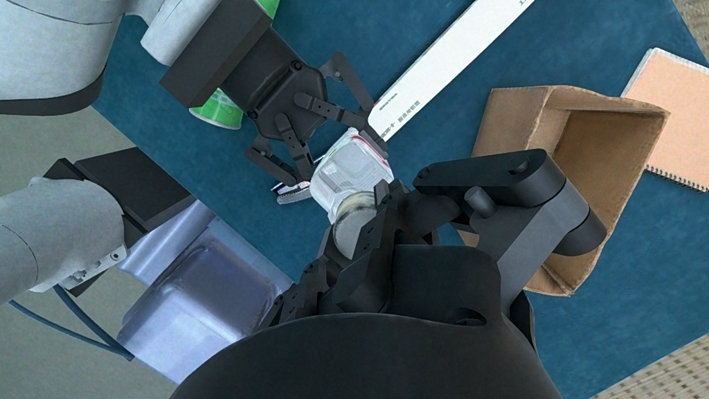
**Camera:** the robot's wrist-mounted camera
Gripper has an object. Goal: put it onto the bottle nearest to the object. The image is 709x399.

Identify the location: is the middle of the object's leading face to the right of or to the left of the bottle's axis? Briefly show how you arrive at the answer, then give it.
Leading end at [365, 218], bottle at [348, 216]
Gap along the axis ≈ 28.7 mm
Pushed straight on, it lands at [364, 201]
Its miss has a component of 15.8 px right
Scale that way ≈ 1.57 px/mm
Offset = 15.8 / 1.57 = 10.1 mm
Final answer: right

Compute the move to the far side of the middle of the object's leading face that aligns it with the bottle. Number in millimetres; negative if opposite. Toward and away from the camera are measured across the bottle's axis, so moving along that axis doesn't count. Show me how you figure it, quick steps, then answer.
Leading end at [365, 218], bottle at [348, 216]
Gap along the axis ≈ 28.7 mm
Pushed straight on, it lands at [364, 201]
Its miss has a component of 15.4 px to the near side
Scale that way ≈ 1.47 px/mm
Offset = 15.4 / 1.47 = 10.5 mm
Final answer: 10.5
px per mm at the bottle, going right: 1.6
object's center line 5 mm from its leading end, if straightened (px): [365, 222]
